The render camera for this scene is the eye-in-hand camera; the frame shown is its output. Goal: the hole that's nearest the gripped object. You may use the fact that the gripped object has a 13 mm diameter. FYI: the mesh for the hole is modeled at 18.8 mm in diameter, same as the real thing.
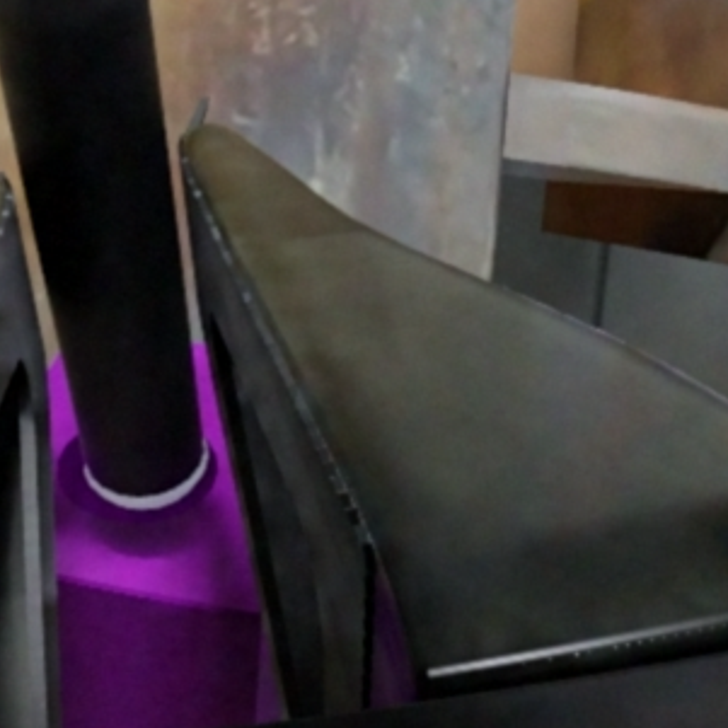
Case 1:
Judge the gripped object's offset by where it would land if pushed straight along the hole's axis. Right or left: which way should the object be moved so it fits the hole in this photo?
left
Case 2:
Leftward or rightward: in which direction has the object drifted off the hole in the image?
Rightward
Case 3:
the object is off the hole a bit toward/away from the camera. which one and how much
toward, 9.6 mm
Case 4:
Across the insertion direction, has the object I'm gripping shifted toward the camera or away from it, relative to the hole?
It has shifted toward the camera.
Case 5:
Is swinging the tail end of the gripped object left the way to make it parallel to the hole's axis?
no
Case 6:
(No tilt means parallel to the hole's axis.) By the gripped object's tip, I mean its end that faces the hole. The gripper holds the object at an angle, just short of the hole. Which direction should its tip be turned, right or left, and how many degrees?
Left, 5.2 degrees
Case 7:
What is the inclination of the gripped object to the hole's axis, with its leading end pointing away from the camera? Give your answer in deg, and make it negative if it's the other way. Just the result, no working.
7.3
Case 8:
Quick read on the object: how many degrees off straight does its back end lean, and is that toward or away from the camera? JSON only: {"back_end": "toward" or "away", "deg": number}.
{"back_end": "toward", "deg": 7.3}
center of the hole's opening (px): [137, 466]
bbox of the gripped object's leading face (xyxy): [92, 430, 204, 516]
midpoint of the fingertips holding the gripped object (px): [105, 205]
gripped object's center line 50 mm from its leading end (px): [78, 69]
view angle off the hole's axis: 48.0°
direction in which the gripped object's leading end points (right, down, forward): [0.11, 0.66, 0.74]
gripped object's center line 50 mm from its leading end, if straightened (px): [134, 30]
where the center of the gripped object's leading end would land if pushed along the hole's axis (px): [149, 523]
